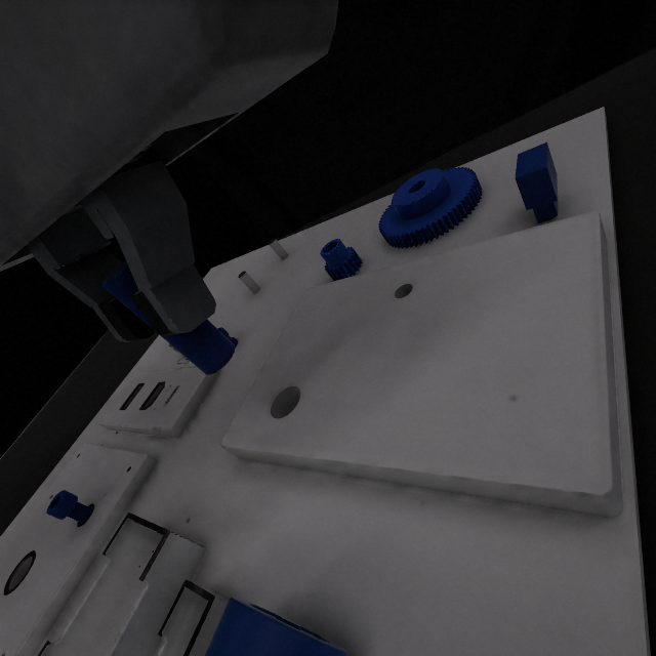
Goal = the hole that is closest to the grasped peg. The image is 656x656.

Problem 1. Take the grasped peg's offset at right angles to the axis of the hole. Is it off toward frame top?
No

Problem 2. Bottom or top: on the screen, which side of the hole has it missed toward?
bottom

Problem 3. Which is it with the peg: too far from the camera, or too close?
Too far from the camera, 4 mm.
